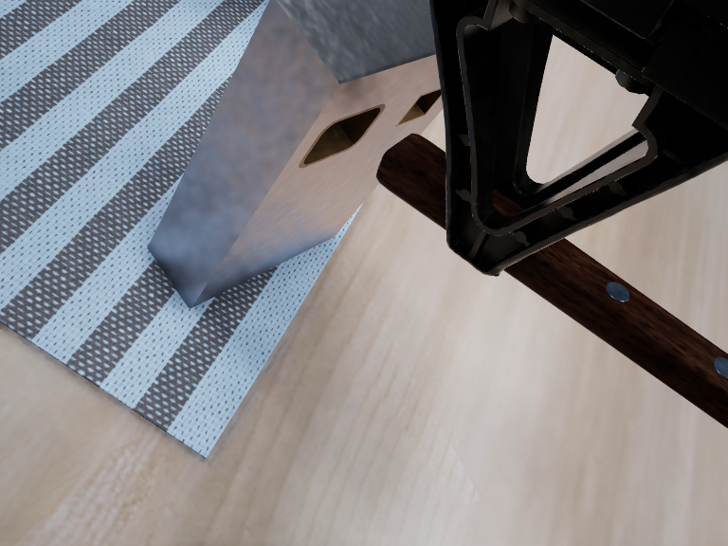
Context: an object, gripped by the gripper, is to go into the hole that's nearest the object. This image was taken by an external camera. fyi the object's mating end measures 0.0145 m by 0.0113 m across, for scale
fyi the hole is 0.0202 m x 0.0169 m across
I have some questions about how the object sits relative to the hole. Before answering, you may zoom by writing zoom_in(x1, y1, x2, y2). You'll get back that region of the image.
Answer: zoom_in(260, 50, 460, 250)
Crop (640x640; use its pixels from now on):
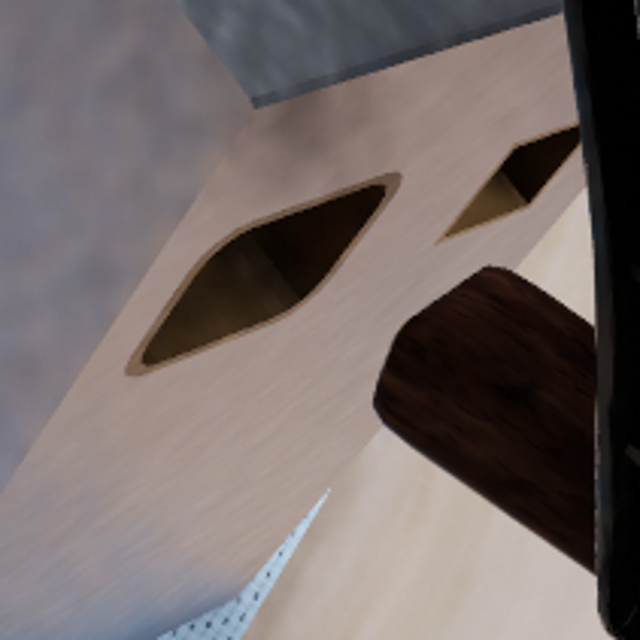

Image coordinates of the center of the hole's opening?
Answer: (264, 275)

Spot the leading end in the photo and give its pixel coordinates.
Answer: (425, 331)

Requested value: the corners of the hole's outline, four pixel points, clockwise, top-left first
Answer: (219, 239), (403, 173), (303, 306), (125, 376)

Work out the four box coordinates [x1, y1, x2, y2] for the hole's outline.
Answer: [125, 173, 403, 376]

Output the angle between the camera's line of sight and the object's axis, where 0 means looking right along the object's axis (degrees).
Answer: 73

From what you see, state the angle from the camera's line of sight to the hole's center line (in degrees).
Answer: 73

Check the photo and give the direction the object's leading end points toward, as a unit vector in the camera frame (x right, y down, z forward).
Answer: [-0.78, -0.59, 0.23]

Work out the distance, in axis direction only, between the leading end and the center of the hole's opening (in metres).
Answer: 0.010

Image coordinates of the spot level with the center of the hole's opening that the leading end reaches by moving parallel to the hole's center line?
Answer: (348, 231)

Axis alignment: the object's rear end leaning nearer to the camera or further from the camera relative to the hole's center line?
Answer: nearer

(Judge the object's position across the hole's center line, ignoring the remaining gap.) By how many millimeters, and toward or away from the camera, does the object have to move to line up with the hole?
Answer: 4 mm toward the camera.
